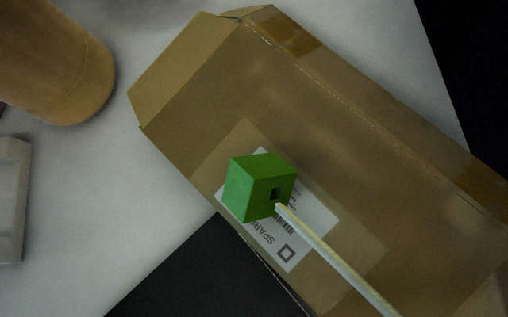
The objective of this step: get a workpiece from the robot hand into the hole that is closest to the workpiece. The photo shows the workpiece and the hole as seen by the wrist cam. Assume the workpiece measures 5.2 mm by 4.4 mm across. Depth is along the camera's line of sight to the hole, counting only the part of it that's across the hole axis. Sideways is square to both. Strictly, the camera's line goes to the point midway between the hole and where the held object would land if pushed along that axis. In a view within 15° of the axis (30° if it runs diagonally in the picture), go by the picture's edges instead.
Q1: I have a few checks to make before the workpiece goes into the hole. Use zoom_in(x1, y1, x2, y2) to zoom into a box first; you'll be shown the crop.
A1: zoom_in(230, 140, 330, 240)
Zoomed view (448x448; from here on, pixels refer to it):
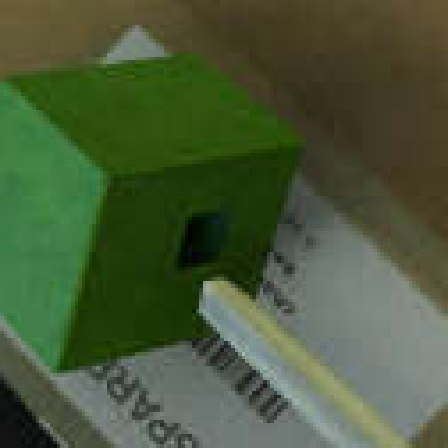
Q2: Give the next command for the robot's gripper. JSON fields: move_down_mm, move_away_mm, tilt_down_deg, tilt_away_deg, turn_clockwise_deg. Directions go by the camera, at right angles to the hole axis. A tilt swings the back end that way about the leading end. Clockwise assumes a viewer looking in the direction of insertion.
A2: {"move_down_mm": -4.7, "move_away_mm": 2.1, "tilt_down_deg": 0, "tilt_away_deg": 7, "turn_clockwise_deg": 3}
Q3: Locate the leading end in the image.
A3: x=211, y=294
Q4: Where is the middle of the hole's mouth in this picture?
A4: x=204, y=238
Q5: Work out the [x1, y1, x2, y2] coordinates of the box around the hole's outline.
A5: [173, 206, 235, 270]
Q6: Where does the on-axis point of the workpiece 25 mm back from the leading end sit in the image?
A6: x=329, y=408
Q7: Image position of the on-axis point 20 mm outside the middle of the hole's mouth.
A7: x=302, y=327
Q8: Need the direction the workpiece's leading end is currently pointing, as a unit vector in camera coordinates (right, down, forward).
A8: [-0.50, -0.43, 0.75]
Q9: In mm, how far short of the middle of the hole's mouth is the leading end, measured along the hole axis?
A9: 8.1 mm
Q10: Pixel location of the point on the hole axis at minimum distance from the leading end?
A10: x=243, y=273
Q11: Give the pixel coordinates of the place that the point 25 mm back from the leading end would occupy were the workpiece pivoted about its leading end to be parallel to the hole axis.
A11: x=340, y=416
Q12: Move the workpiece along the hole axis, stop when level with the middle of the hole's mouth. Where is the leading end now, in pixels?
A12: x=173, y=258
